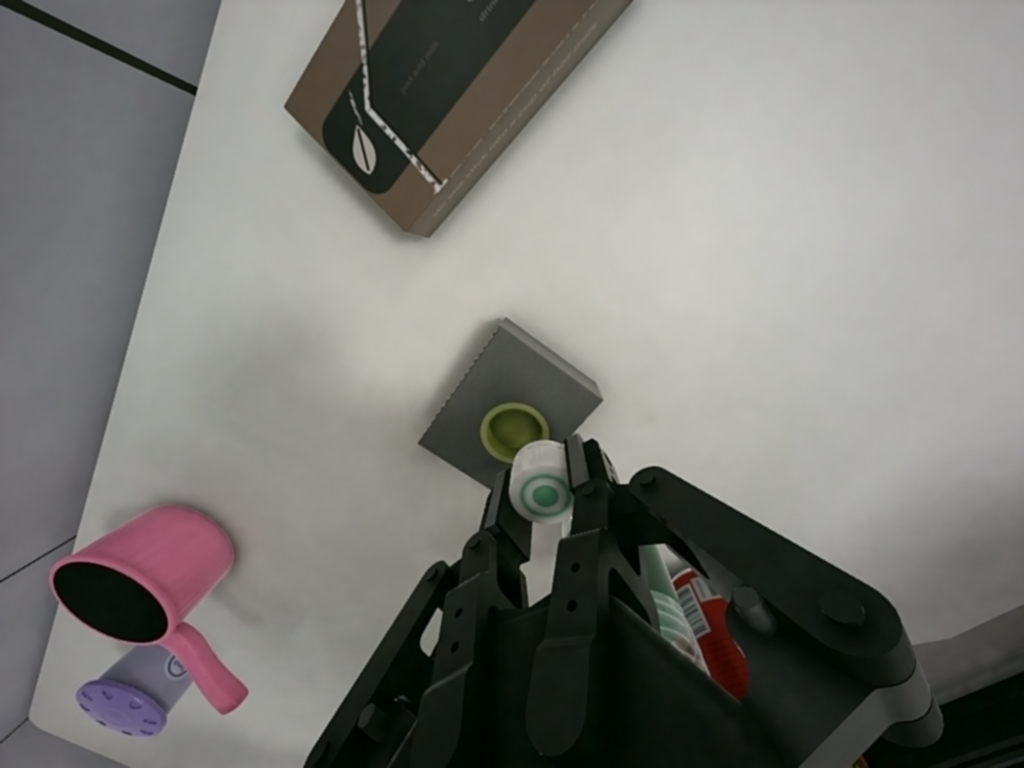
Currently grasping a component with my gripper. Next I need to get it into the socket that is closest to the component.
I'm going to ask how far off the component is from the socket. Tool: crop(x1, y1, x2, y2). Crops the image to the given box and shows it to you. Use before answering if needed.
crop(440, 370, 620, 550)
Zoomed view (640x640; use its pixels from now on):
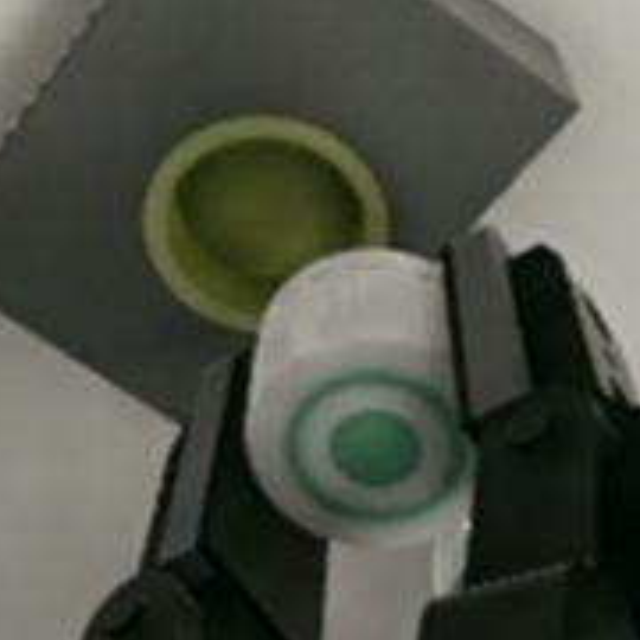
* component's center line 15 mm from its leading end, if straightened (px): (375, 425)
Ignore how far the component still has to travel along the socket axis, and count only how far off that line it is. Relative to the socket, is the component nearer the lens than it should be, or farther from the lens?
Nearer
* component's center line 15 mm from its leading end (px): (374, 423)
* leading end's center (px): (374, 350)
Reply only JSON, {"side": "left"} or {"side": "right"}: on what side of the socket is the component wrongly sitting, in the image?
{"side": "right"}
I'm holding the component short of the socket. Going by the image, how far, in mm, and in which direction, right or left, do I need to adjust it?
17 mm, left
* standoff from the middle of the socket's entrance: 35 mm
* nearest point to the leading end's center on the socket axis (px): (244, 361)
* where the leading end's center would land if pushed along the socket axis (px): (372, 218)
